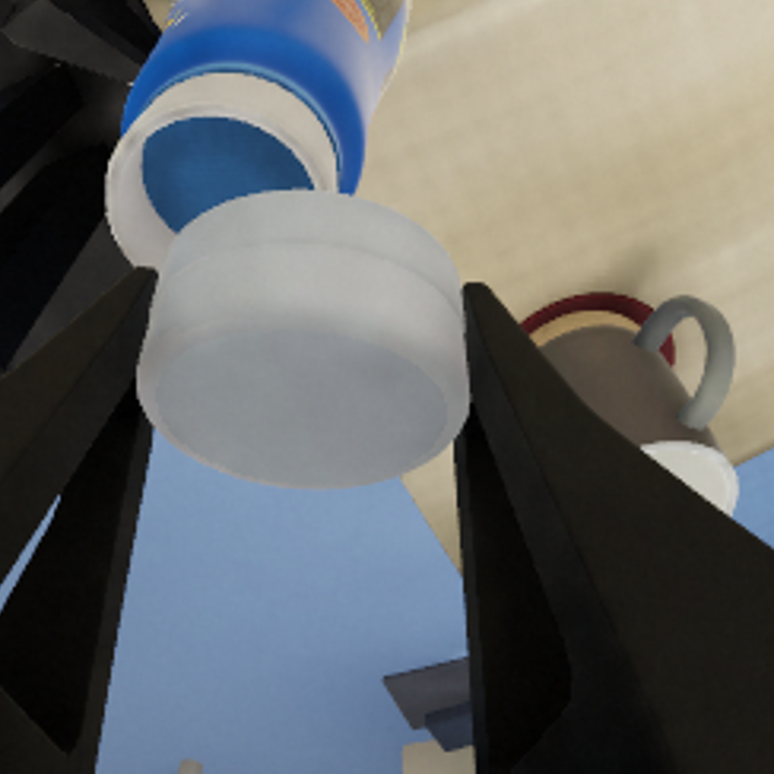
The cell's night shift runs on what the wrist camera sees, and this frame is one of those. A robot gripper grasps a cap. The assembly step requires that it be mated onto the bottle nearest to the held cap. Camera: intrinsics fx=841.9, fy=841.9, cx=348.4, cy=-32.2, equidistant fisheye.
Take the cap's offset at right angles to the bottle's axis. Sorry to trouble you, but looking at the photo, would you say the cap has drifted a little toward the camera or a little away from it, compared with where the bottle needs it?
away

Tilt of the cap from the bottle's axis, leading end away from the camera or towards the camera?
towards

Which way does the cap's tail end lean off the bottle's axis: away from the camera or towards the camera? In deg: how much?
away, 17°

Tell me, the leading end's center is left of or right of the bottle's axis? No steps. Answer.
right

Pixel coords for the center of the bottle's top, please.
(216, 212)

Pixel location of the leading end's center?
(310, 297)

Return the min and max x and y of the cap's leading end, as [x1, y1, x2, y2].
[161, 186, 461, 383]

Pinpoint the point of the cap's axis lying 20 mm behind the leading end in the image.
(300, 417)

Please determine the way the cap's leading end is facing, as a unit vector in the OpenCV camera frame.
[0.02, -0.44, 0.90]

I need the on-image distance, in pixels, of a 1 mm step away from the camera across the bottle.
6.0

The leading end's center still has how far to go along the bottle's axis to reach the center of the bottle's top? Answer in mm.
11.6 mm

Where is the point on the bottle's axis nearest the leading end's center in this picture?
(203, 248)

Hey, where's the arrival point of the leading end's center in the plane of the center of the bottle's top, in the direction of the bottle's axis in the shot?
(314, 258)

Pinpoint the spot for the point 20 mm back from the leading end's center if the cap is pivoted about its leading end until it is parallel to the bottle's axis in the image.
(301, 383)
